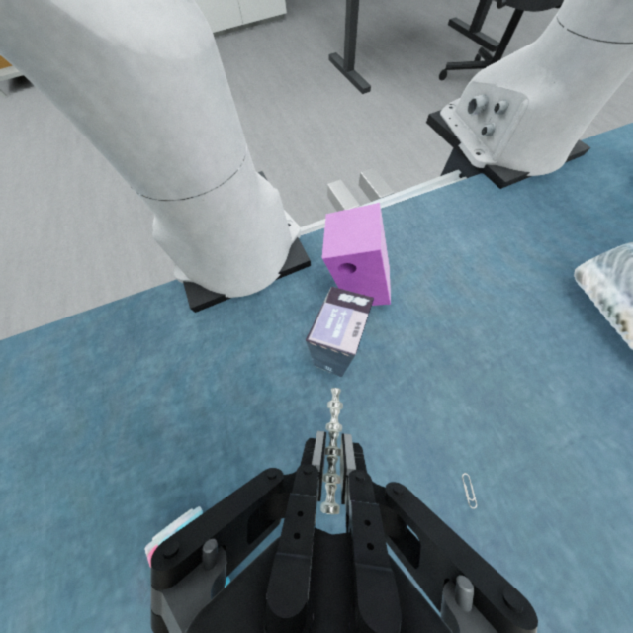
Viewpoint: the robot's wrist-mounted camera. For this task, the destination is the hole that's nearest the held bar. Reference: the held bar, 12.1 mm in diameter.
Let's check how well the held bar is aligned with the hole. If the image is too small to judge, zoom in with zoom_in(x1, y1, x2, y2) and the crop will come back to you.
zoom_in(220, 230, 480, 490)
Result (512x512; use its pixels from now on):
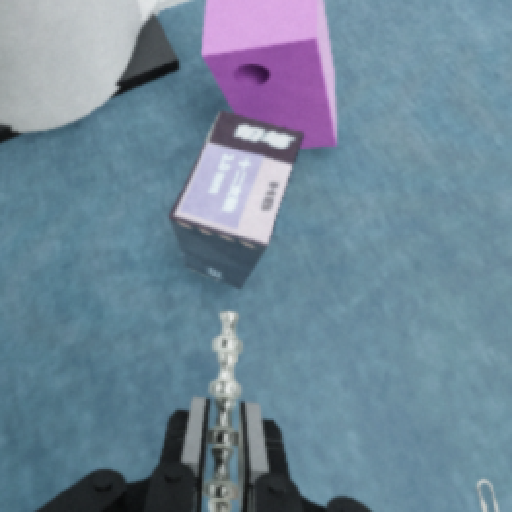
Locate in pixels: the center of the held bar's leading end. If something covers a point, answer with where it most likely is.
(229, 311)
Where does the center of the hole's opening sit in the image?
(251, 75)
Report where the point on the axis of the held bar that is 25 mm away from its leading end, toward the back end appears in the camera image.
(226, 377)
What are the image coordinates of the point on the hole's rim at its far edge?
(250, 85)
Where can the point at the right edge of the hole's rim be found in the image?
(269, 75)
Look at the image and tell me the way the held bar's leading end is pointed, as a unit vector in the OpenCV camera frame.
[0.09, -0.85, 0.52]
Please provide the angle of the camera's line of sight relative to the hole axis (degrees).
56
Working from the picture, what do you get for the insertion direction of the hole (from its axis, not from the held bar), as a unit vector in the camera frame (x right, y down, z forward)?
[0.08, -0.92, 0.38]
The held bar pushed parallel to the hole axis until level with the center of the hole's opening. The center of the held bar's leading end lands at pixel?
(241, 81)
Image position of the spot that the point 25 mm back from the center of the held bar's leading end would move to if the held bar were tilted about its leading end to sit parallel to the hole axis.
(226, 377)
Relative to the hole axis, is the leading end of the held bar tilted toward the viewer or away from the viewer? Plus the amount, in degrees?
9° away
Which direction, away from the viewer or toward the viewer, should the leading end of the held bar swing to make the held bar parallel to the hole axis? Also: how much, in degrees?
9° toward
